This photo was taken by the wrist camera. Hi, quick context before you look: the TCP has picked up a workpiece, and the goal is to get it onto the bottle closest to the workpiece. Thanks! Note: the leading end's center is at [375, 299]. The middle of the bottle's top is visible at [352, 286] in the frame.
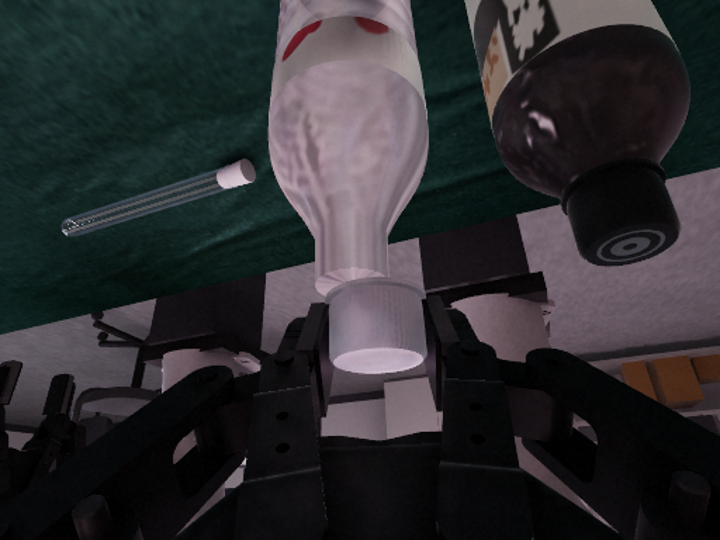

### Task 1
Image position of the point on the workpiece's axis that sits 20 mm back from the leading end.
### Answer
[378, 355]

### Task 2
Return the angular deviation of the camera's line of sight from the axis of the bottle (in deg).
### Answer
64.2°

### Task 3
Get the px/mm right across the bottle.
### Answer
2.8

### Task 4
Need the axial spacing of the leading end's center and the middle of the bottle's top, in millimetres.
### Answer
5.5 mm

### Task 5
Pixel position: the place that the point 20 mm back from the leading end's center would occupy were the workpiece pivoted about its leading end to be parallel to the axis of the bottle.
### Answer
[378, 355]

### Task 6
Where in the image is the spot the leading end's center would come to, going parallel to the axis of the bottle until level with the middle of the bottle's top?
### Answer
[374, 284]

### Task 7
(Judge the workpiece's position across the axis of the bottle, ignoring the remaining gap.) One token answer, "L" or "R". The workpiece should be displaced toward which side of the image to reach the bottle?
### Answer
L

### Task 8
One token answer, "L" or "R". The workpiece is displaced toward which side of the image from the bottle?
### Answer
R
